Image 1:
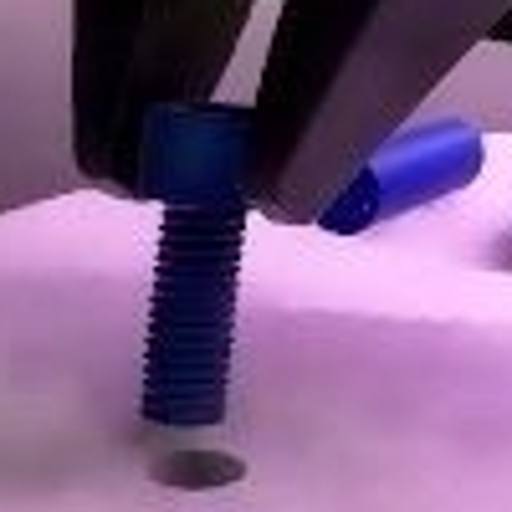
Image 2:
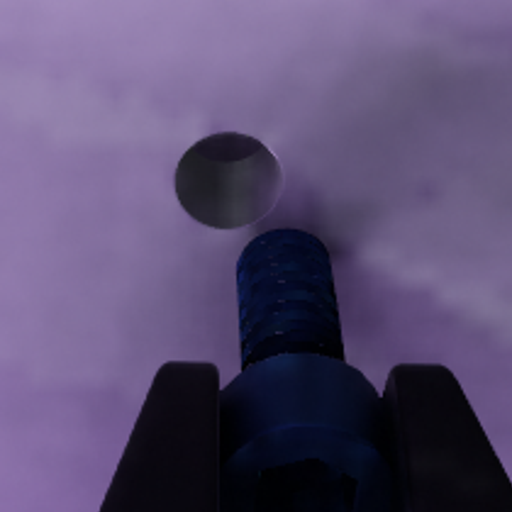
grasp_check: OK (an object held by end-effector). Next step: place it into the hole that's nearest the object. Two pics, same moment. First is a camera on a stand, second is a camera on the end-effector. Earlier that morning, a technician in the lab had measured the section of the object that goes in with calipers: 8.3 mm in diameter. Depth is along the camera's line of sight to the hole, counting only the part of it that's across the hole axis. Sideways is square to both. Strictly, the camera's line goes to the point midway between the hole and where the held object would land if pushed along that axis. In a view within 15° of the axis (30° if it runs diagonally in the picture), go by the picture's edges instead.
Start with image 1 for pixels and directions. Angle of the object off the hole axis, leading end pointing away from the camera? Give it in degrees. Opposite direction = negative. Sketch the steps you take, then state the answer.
If it were straight, the object would be seen about 69° from end-on
It's seen about 73° from end-on
Its tail end leans 73 - 69 = 4° away from the camera, so its leading end points towards the camera
Final answer: -4

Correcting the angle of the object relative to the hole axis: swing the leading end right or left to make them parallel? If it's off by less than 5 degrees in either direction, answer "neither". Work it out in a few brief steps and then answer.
Leading end at (183, 416)
20 mm back along its center line: (207, 202)
If it were straight, that would be at (197, 204)
The difference has a component of 9.2 px right
At about 11.24 px/mm, that's 9.2 / 11.24 = 0.8 mm
Its tail end leans asin(0.8 / 20) = 2° that way, so its leading end points left
Final answer: neither

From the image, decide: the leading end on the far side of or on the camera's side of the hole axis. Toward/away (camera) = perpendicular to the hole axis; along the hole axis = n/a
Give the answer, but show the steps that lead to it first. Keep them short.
Image 1: leading end at (183, 416), hole at (194, 468)
Image 2: leading end at (283, 264), hole at (228, 182)
Let g be the gap along the axis, d the offset away from image 1's camera, and s the offset to the right in image 1
s ≈ -1.3 mm
In image 1 it looks 4.8 mm out along the axis: 0.92 g + 0.38 d = 4.8
In image 2 it looks 7.4 mm out along the axis: 0.43 g + 0.84 d + 0.34 s = 7.4
Solving: g = 1.7 mm, d = 8.5 mm
Final answer: Far side

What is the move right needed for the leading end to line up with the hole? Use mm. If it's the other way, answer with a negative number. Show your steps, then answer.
Leading end at (183, 416), hole at (194, 468)
Gap along the axis ≈ 1.6 mm
Pushed straight in, it lands at (182, 433)
Its miss has a component of 14.3 px left
Scale that way ≈ 10.91 px/mm
Offset = 14.3 / 10.91 = 1.3 mm
Final answer: +1.3

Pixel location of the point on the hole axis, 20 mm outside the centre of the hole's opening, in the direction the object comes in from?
(209, 247)

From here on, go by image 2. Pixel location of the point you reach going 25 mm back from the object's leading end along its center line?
(299, 463)

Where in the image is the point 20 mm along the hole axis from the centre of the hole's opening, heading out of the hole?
(233, 303)

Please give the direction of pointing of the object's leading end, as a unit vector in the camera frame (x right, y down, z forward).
[-0.08, -0.49, 0.87]

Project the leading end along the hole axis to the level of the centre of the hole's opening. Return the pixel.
(282, 255)

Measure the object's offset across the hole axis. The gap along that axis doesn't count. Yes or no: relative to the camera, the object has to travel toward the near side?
Yes

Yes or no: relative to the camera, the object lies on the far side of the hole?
Yes
